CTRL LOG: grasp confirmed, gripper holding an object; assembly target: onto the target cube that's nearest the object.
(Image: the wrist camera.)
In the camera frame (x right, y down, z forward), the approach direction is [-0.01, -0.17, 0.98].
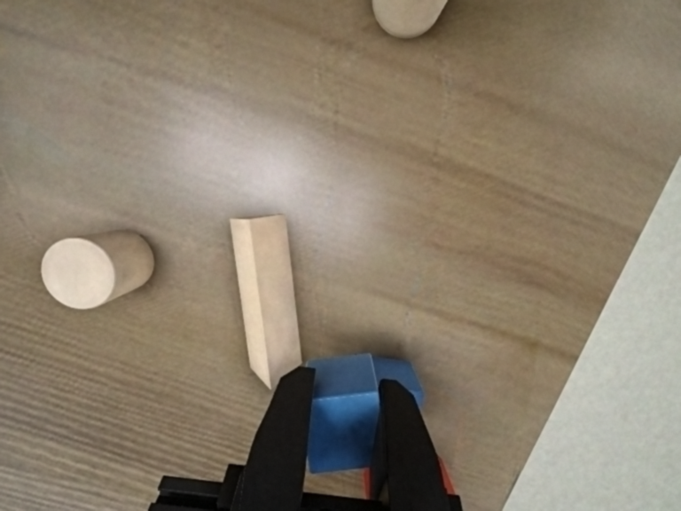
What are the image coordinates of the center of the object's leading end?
[342, 387]
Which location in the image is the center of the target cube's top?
[385, 419]
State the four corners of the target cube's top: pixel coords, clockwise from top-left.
[357, 383], [425, 392], [412, 454], [346, 445]
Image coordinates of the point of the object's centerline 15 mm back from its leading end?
[343, 408]
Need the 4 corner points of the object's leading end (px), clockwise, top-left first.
[306, 359], [370, 352], [377, 414], [315, 421]
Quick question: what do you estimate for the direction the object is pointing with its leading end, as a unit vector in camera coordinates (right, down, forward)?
[0.00, -0.17, 0.99]
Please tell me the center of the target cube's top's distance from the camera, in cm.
17.0 cm
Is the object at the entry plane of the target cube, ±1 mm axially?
Yes
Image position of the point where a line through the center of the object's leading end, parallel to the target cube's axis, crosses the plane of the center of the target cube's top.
[342, 386]
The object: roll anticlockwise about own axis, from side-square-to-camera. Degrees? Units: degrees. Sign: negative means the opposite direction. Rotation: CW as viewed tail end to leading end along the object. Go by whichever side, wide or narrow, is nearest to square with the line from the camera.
6.0
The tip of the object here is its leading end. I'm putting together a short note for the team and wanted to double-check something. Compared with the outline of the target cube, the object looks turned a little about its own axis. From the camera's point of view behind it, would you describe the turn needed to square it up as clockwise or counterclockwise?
Clockwise
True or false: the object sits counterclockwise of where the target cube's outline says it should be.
True.
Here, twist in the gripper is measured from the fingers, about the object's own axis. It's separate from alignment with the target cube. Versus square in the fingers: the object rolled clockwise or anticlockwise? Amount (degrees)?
Anticlockwise, 14.3 degrees
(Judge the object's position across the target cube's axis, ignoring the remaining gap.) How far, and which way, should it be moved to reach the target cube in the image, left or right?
16.3 mm right
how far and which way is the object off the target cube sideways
16.3 mm left
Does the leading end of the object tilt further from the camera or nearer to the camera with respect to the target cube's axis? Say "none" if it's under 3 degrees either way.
none
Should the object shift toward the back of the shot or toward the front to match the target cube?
Toward the back
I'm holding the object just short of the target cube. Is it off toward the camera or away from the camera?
It's off toward the camera.
